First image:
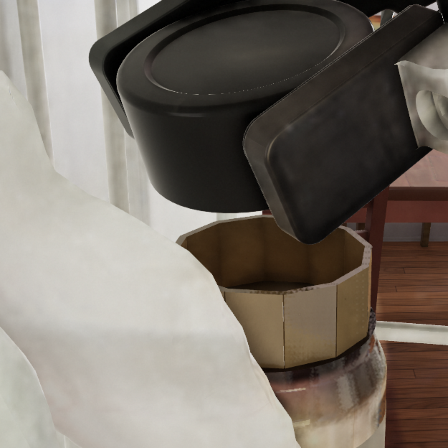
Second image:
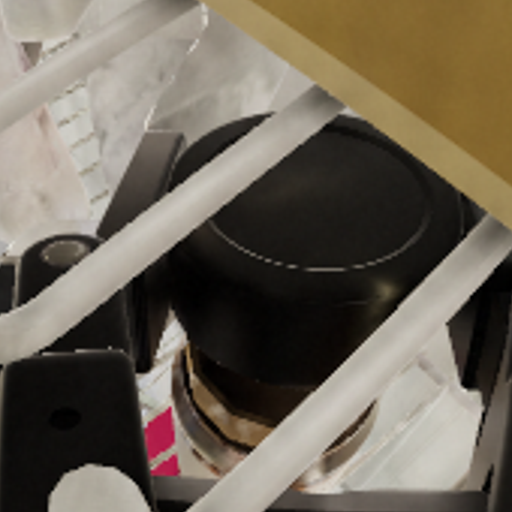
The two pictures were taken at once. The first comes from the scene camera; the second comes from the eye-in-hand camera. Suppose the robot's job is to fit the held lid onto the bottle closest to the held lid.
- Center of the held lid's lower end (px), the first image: (269, 143)
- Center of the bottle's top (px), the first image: (272, 249)
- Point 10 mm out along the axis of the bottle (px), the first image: (271, 199)
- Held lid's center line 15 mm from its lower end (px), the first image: (250, 66)
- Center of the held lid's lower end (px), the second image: (305, 279)
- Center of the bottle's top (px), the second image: (289, 332)
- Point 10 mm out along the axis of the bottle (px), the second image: (295, 308)
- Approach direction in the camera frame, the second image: [-0.08, 0.55, 0.83]
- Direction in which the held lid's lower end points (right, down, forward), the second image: [-0.03, 0.77, 0.63]
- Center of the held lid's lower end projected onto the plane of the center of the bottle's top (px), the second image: (292, 332)
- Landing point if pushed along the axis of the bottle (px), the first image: (270, 248)

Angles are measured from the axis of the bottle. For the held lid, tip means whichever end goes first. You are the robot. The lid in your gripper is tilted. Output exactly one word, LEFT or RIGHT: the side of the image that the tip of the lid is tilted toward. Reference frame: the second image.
RIGHT

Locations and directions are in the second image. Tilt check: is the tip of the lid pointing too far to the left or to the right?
right

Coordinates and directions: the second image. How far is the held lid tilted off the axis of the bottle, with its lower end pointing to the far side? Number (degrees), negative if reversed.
-16
